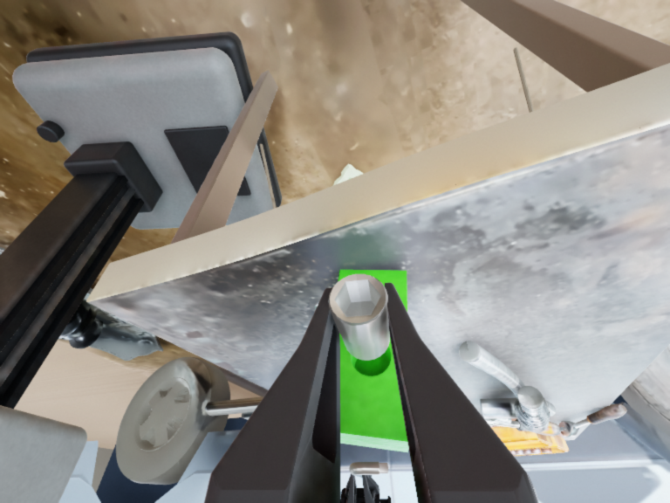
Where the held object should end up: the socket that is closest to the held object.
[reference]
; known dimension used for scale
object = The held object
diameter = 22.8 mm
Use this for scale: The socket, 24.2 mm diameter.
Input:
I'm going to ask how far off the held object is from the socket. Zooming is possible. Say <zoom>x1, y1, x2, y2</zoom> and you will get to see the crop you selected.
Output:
<zoom>300, 260, 460, 420</zoom>
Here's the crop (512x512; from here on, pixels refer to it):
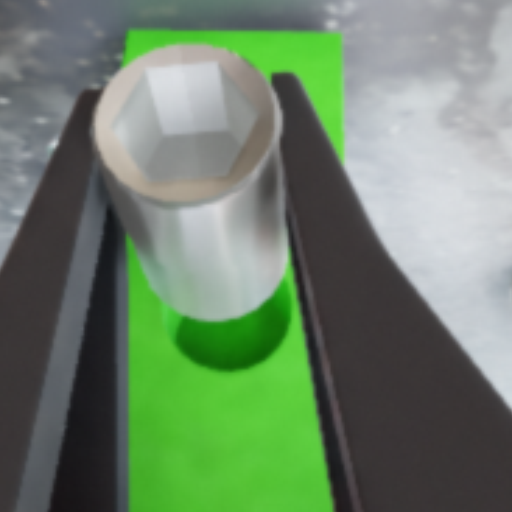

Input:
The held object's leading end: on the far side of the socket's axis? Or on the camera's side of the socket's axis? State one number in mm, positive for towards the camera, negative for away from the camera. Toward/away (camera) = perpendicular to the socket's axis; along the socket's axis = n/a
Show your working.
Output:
Leading end at (213, 249), socket at (226, 304)
Gap along the axis ≈ 40.4 mm
Pushed straight in, it lands at (231, 342)
Its miss has a component of 39.0 px towards the camera
Scale that way ≈ 5.49 px/mm
Offset = 39.0 / 5.49 = 7.1 mm
So: 7.1

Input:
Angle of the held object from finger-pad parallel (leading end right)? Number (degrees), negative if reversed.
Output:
0

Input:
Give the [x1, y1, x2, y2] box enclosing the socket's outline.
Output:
[160, 242, 292, 372]

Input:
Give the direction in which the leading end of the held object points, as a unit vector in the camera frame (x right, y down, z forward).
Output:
[0.18, 0.63, 0.76]

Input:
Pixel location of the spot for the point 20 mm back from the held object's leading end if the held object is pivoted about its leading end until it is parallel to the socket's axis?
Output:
(201, 186)
